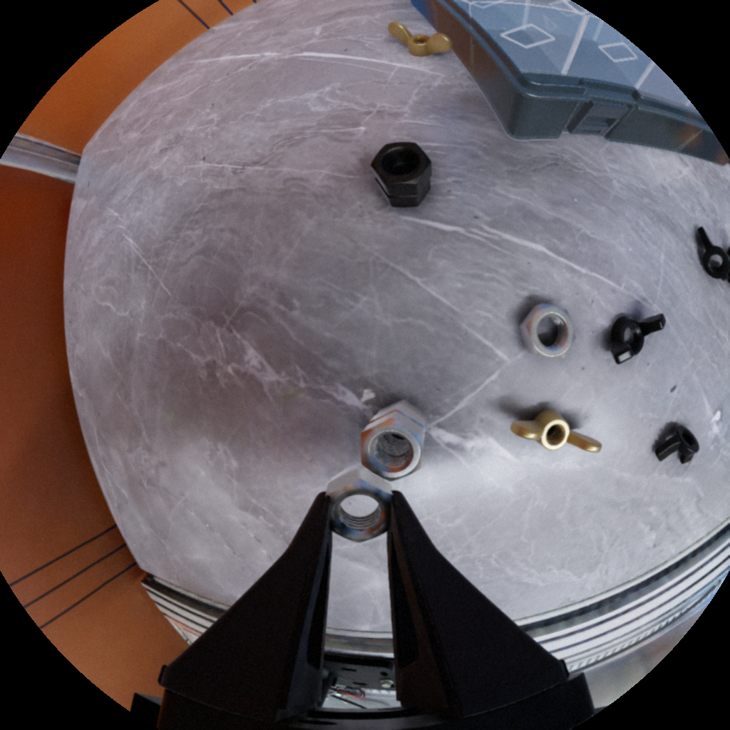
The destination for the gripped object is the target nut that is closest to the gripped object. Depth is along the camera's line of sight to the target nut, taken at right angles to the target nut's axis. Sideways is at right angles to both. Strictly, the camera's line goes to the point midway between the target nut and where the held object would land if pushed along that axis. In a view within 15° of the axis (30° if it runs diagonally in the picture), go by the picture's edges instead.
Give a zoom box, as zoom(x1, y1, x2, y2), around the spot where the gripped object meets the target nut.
zoom(260, 400, 450, 590)
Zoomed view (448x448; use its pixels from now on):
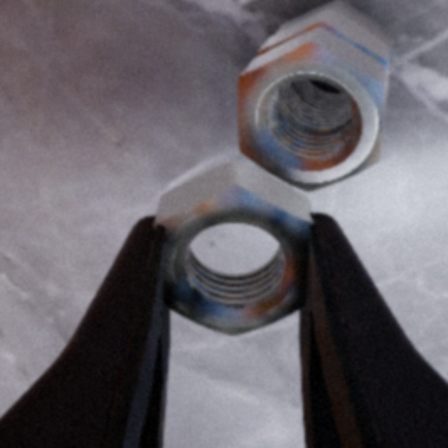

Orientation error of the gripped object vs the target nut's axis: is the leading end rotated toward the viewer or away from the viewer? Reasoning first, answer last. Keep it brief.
Leading end at [234, 231]
10 mm back along its center line: [234, 262]
If it were straight, that would be at [216, 265]
The difference has a component of 8.8 px toward the viewer
At about 5.22 px/mm, that's 8.8 / 5.22 = 1.7 mm
Its rear end leans asin(1.7 / 10) = 10° that way, so its leading end points away from the viewer
=> away

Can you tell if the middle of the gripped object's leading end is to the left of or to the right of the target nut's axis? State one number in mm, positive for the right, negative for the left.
-3.2

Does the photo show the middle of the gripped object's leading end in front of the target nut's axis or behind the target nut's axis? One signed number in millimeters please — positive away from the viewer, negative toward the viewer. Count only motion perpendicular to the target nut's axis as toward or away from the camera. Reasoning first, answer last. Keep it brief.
Leading end at [234, 231], target nut at [307, 124]
Gap along the axis ≈ 8.8 mm
Pushed straight on, it lands at [247, 206]
Its miss has a component of 98.9 px away from the viewer
Scale that way ≈ 5.25 px/mm
Offset = 98.9 / 5.25 = 18.8 mm
=> 18.8

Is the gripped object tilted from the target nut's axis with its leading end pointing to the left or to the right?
left
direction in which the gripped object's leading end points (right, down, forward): [-0.03, -0.02, 1.00]
